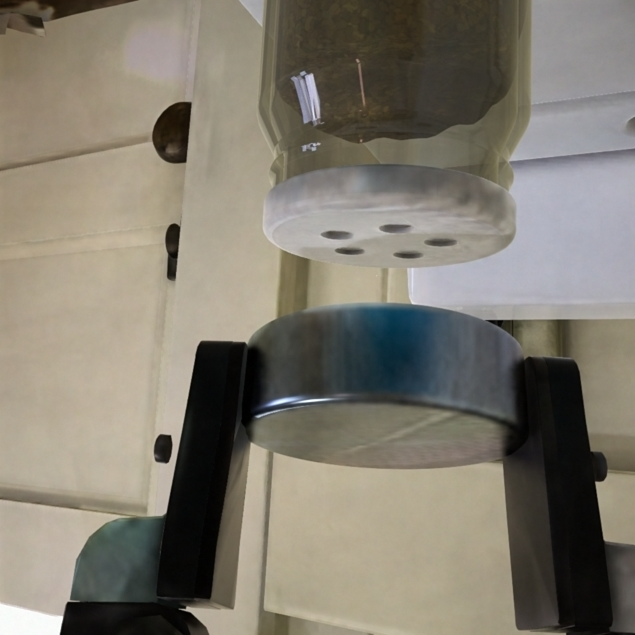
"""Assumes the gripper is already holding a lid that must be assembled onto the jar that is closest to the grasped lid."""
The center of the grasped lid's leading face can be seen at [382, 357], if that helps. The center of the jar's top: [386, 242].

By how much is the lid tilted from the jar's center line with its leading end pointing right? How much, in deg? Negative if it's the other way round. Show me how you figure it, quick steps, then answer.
Leading end at [382, 357]
10 mm back along its center line: [380, 416]
If it were straight, that would be at [379, 419]
The difference has a component of 0.8 px right
At about 6.27 px/mm, that's 0.8 / 6.27 = 0.1 mm
Its rear end leans asin(0.1 / 10) = 1° that way, so its leading end points left
Answer: -1

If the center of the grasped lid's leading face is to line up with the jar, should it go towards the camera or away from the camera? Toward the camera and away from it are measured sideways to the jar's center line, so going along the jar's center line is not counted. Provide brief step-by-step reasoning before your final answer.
Leading end at [382, 357], jar at [386, 242]
Gap along the axis ≈ 17.1 mm
Pushed straight on, it lands at [385, 256]
Its miss has a component of 13.3 px away from the camera
Scale that way ≈ 1.51 px/mm
Offset = 13.3 / 1.51 = 8.8 mm
Answer: towards

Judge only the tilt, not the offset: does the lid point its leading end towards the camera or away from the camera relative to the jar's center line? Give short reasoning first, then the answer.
If it were straight, the lid would be seen about 85° from end-on
It's seen about 70° from end-on
Its rear end leans 85 - 70 = 15° towards the camera, so its leading end points away from the camera
Answer: away
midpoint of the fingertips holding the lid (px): [382, 358]
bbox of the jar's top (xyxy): [262, 204, 515, 269]
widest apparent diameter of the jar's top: 253 px
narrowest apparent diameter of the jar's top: 65 px
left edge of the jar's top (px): [263, 239]
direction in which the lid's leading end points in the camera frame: [0.06, -0.92, 0.40]
